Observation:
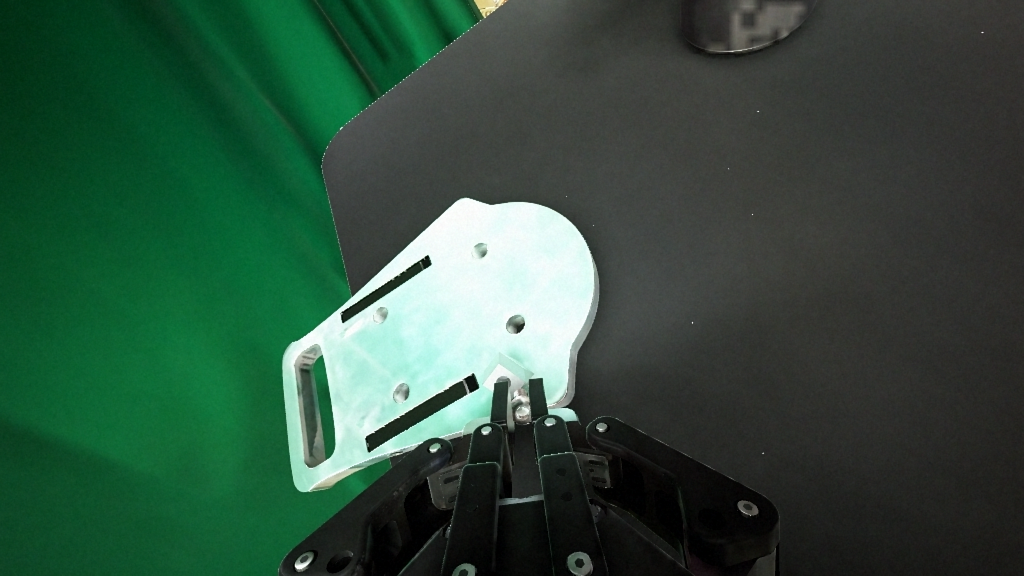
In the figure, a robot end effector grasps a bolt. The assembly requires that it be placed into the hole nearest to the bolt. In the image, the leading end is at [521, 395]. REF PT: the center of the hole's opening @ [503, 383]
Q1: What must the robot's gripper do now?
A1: Swing the bolt's back end 6° further from the camera, pivoting on its leading end. Shift the bolt 9 mm to the left and 7 mm nearer to the camera. Then guide it straight in.
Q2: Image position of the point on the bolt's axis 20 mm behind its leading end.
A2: [522, 410]
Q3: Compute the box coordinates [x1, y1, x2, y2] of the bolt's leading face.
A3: [514, 388, 527, 402]
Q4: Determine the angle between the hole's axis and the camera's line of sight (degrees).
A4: 24°
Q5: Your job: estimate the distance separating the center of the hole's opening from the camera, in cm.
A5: 20.2 cm
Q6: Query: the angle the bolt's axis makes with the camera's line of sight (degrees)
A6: 21°
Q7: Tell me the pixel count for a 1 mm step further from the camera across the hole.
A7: 1.7
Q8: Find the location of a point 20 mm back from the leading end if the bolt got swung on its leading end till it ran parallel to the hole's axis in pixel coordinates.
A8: [523, 414]
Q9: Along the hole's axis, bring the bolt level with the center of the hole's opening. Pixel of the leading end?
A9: [520, 394]
